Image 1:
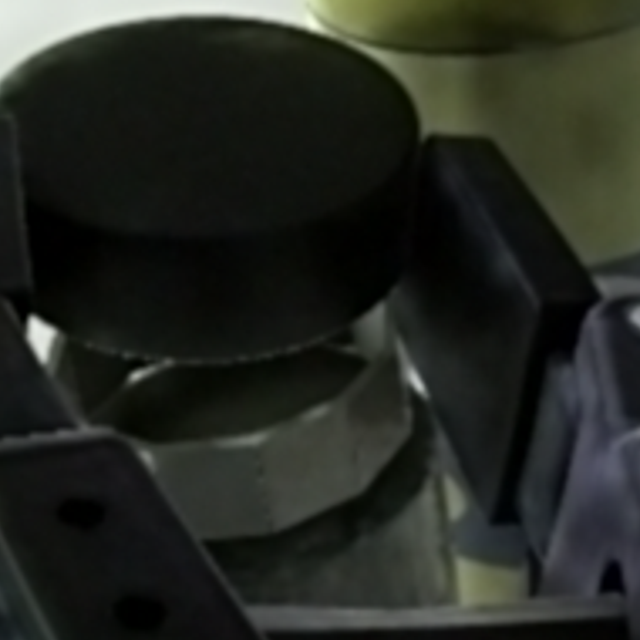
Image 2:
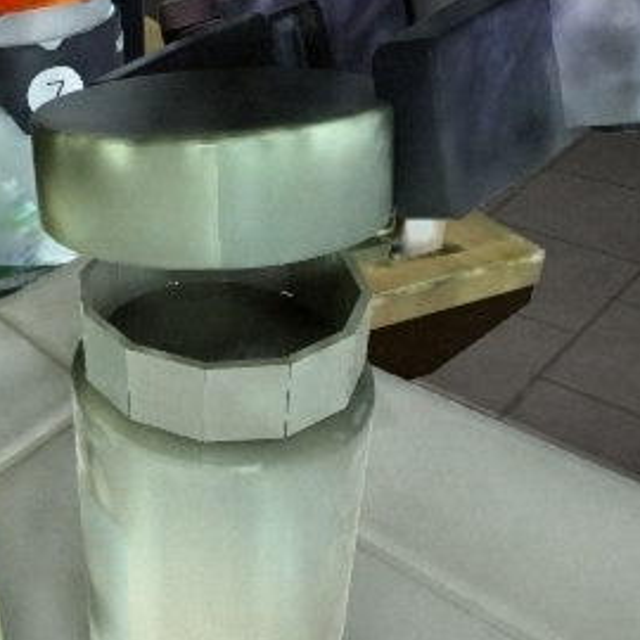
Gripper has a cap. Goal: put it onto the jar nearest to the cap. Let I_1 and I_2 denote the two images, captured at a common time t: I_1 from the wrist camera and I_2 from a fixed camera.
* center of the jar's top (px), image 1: [220, 342]
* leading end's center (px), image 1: [198, 233]
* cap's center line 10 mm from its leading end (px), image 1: [197, 151]
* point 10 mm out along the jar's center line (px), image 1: [204, 261]
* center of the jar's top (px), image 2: [218, 281]
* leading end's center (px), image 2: [208, 209]
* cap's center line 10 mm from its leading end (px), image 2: [206, 132]
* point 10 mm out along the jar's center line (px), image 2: [219, 216]
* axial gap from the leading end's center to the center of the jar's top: 12.1 mm
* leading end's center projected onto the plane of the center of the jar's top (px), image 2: [207, 288]
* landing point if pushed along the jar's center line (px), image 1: [217, 330]
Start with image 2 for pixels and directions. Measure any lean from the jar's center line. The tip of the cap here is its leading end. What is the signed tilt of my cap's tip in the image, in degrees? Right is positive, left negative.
3°
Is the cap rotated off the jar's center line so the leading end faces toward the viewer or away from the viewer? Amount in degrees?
toward, 11°
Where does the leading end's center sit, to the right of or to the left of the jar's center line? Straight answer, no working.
left
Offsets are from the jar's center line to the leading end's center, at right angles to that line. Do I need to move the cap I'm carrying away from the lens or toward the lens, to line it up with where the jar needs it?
I need to move it away from the lens.
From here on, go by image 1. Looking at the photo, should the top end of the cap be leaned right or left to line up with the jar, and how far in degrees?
Left, 9°
